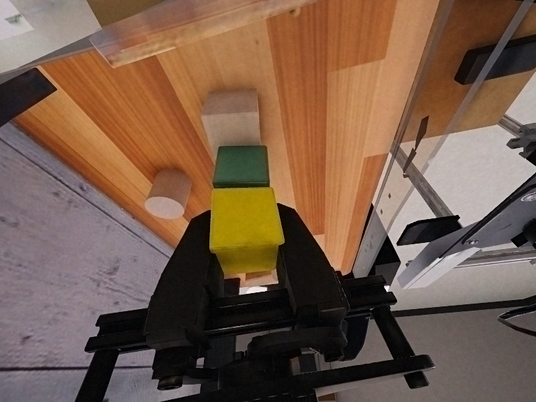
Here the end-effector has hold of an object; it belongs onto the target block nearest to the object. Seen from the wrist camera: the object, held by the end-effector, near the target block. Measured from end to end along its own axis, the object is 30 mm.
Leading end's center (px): (243,205)
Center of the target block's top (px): (243,200)
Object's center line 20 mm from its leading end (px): (245,239)
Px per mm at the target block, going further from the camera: 1.2
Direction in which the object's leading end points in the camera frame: [-0.14, -0.76, 0.63]
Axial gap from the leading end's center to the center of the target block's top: 3 mm
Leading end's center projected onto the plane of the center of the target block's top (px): (243,200)
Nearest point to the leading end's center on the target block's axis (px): (243,205)
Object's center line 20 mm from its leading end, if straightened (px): (241,239)

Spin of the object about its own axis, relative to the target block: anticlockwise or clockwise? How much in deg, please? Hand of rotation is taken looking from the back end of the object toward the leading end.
5.4 degrees clockwise

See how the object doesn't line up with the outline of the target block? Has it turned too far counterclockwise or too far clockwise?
clockwise
